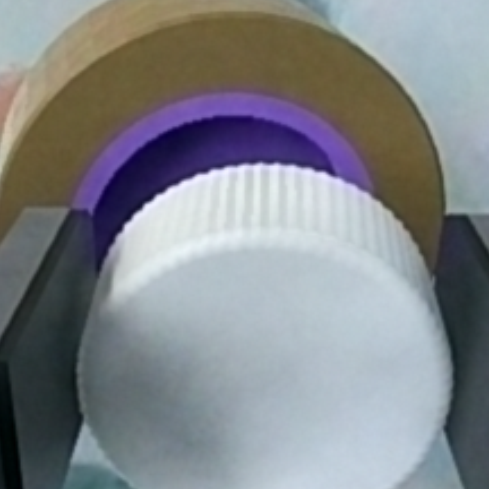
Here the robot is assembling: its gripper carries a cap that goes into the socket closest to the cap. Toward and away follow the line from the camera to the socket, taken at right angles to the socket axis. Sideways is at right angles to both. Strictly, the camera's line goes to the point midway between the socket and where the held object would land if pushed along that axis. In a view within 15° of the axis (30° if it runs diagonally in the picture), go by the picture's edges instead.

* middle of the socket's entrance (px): [225, 250]
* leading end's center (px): [262, 319]
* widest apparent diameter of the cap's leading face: 337 px
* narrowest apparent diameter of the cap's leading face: 283 px
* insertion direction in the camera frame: [-0.14, -0.49, 0.86]
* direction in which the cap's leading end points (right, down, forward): [0.06, -0.54, 0.84]
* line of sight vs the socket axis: 27 deg
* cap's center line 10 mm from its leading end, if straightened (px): [280, 362]
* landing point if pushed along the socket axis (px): [224, 228]
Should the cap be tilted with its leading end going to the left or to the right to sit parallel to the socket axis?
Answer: left
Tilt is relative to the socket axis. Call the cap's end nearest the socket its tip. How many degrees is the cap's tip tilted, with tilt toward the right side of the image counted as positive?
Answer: 12°
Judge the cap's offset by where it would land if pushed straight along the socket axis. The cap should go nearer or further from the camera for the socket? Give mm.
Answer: Further, 4 mm.
